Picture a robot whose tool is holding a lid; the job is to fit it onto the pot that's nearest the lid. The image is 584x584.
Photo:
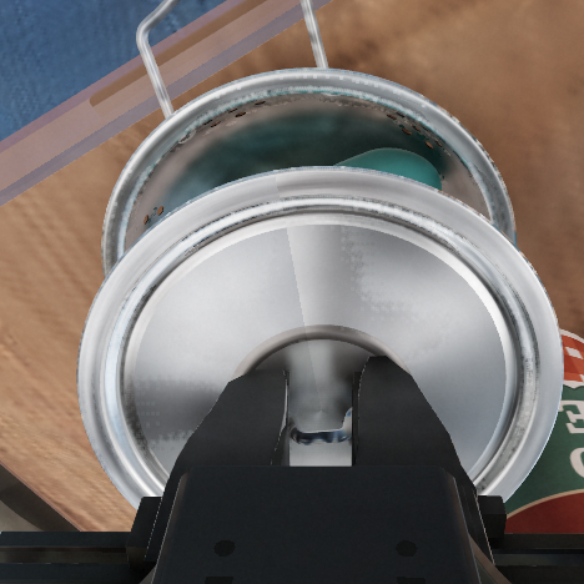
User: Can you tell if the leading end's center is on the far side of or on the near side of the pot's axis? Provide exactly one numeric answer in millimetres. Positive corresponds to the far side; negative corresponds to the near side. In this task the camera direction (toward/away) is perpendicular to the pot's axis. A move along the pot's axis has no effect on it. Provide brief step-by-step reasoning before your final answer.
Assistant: Leading end at [320, 397], pot at [309, 279]
Gap along the axis ≈ 34.5 mm
Pushed straight on, it lands at [315, 306]
Its miss has a component of 26.6 px to the far side
Scale that way ≈ 3.36 px/mm
Offset = 26.6 / 3.36 = 7.9 mm
So: 7.9

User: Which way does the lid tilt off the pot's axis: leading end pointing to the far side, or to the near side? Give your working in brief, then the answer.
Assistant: If it were straight, the lid would be seen about 42° from end-on
It's seen about 34° from end-on
Its back end leans 42 - 34 = 8° to the near side, so its leading end points to the far side
So: far side
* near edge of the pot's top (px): [297, 68]
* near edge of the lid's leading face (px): [307, 165]
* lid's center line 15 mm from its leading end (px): [323, 441]
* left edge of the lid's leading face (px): [86, 411]
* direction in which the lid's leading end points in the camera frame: [-0.02, -0.47, 0.88]
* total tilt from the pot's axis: 8 degrees
